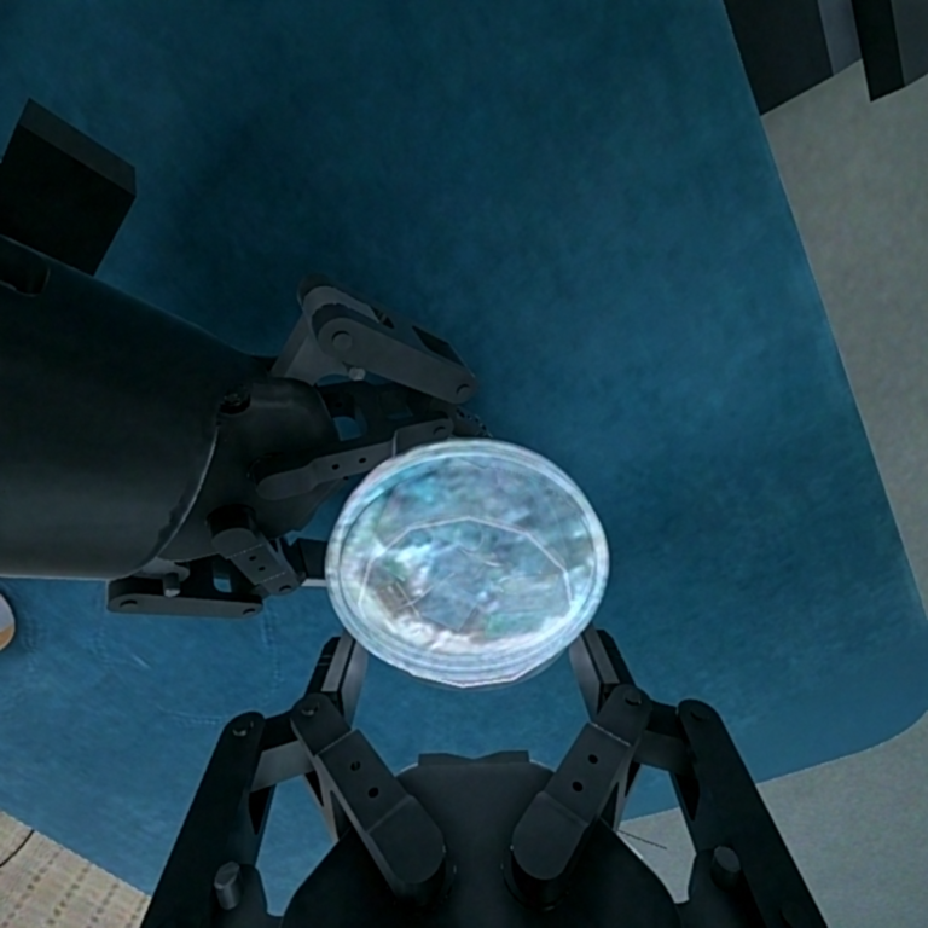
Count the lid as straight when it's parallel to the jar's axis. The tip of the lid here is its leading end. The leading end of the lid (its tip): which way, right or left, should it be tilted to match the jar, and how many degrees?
Right, 3.6°
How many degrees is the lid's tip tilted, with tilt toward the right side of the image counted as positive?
-3.6°
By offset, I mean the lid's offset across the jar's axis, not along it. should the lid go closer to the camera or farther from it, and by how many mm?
farther from the camera, 32.1 mm
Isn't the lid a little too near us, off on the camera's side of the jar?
Yes
